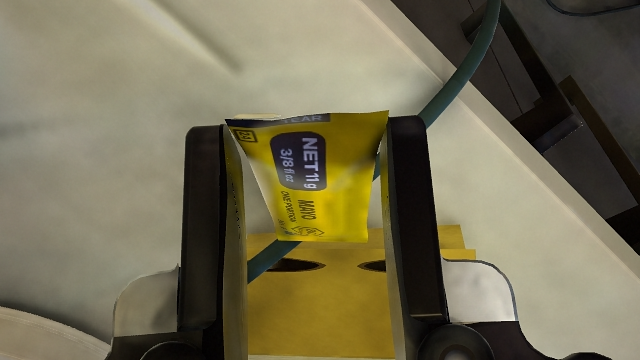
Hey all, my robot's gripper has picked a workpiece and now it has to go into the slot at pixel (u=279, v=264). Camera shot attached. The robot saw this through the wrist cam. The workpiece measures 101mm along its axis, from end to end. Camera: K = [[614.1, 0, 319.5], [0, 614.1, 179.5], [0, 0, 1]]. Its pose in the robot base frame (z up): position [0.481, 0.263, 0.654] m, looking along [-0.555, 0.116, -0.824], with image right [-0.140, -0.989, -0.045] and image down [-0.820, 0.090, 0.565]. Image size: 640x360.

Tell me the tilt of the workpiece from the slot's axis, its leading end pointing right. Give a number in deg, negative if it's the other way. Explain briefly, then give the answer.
Leading end at (322, 240)
50 mm back along its center line: (316, 195)
If it were straight, that would be at (295, 184)
The difference has a component of 21.3 px right
At about 3.91 px/mm, that's 21.3 / 3.91 = 5.4 mm
Its back end leans asin(5.4 / 50) = 6° that way, so its leading end points left
So: -6

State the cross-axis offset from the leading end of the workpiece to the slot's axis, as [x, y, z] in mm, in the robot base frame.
[0.7, 20.5, -1.1]

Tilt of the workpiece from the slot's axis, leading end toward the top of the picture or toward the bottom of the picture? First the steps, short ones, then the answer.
Leading end at (322, 240)
50 mm back along its center line: (316, 195)
If it were straight, that would be at (295, 184)
The difference has a component of 12.0 px toward the bottom of the picture
At about 3.67 px/mm, that's 12.0 / 3.67 = 3.3 mm
Its back end leans asin(3.3 / 50) = 4° that way, so its leading end points toward the top of the picture
So: Up

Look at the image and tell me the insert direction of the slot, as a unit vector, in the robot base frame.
[-0.84, 0.00, -0.54]

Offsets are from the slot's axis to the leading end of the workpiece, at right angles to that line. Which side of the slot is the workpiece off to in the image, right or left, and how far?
Right, 20.6 mm

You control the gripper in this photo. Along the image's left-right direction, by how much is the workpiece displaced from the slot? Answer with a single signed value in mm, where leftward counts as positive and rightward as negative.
-20.6 mm

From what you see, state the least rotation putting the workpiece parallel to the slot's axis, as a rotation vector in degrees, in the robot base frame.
[-3, 4, 5]

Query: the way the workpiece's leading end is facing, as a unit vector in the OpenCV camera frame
[0.03, 0.32, 0.95]

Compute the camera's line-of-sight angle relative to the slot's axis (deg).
19

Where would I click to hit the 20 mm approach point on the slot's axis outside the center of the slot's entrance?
(267, 249)

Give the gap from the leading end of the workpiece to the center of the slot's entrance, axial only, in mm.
29.5

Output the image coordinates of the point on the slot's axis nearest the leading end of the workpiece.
(261, 241)

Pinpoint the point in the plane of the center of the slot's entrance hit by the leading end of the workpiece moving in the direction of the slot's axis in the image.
(333, 263)
